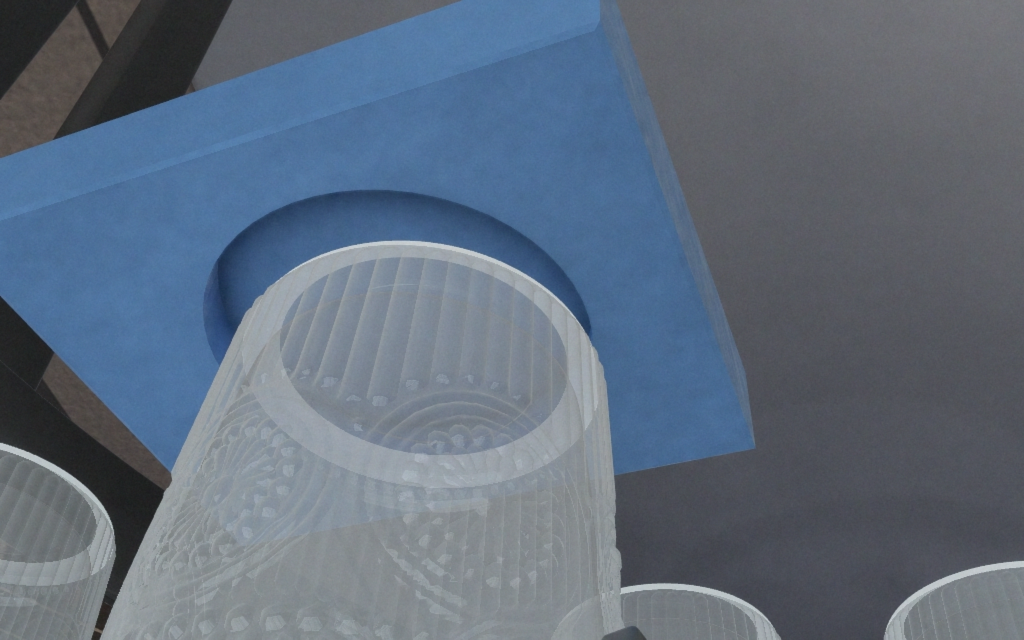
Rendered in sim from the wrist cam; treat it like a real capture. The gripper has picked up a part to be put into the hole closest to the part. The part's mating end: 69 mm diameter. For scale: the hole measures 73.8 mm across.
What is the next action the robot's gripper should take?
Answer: Move the part 5.4 mm left. Then guide it straight in.
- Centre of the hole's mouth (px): [398, 345]
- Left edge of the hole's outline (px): [202, 312]
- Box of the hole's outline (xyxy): [203, 190, 592, 466]
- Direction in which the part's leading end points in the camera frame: [0.07, -0.70, 0.71]
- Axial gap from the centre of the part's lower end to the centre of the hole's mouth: 4.1 mm
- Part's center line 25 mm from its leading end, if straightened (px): [406, 471]
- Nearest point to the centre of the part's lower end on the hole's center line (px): [395, 361]
